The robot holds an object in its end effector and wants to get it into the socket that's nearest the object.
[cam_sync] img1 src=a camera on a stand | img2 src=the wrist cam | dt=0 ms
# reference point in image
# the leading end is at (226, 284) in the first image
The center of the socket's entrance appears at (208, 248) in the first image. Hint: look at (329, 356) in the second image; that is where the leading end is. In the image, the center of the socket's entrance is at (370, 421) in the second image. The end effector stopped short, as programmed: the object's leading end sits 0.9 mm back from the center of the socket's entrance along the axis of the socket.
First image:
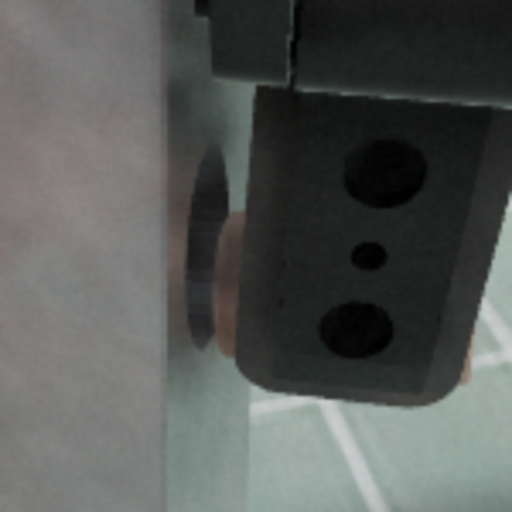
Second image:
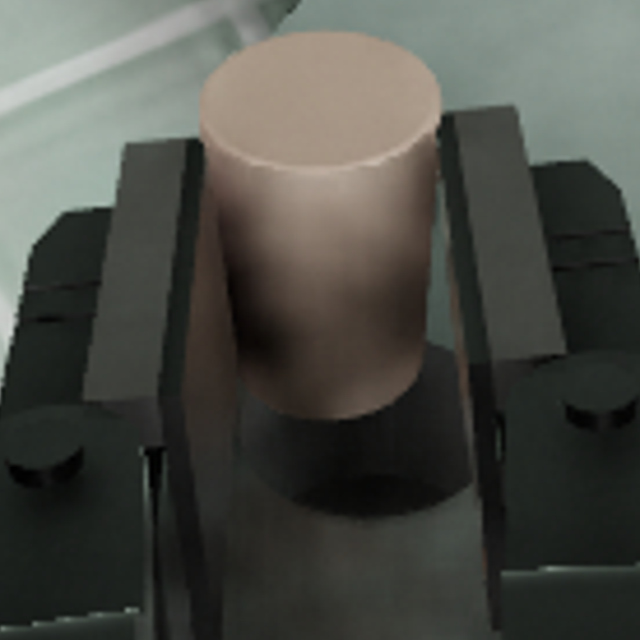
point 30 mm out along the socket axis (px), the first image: (504, 263)
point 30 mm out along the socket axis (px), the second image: (363, 121)
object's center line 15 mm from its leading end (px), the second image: (324, 215)
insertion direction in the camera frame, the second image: [0.01, 0.89, 0.45]
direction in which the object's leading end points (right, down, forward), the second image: [0.01, 0.89, 0.46]
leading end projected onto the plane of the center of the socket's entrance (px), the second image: (329, 364)
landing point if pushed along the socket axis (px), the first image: (218, 284)

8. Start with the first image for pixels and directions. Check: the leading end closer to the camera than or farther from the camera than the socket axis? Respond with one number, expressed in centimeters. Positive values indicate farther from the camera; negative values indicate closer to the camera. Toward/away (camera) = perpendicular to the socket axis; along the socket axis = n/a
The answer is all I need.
0.7
